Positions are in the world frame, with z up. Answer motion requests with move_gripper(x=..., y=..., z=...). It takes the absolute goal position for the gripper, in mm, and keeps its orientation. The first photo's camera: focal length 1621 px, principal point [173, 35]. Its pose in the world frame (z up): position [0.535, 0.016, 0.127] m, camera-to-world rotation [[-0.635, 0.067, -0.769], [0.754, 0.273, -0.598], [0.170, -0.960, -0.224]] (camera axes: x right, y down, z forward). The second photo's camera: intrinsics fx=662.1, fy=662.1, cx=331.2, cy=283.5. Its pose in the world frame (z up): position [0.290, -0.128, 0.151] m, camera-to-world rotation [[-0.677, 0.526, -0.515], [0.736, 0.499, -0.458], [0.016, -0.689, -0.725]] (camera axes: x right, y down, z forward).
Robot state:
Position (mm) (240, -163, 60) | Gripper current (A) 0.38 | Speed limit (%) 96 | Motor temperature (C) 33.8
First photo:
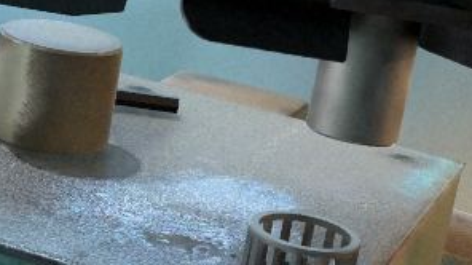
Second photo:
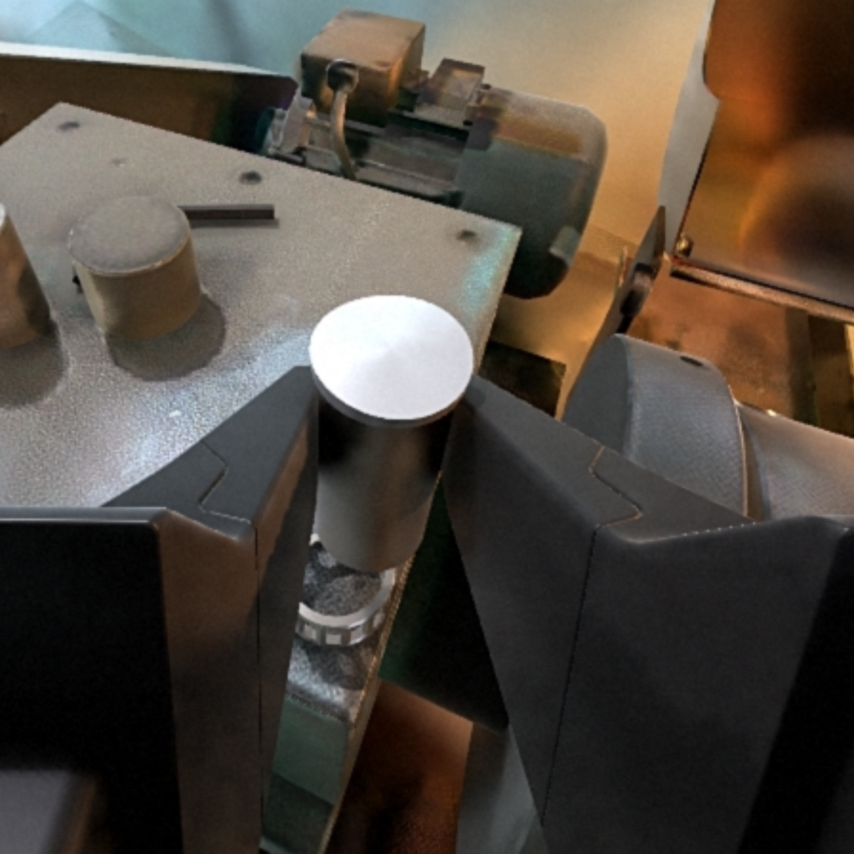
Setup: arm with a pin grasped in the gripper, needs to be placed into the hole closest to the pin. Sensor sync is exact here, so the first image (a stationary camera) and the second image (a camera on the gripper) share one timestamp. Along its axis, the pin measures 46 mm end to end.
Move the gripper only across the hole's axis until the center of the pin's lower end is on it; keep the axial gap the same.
move_gripper(x=243, y=-168, z=60)
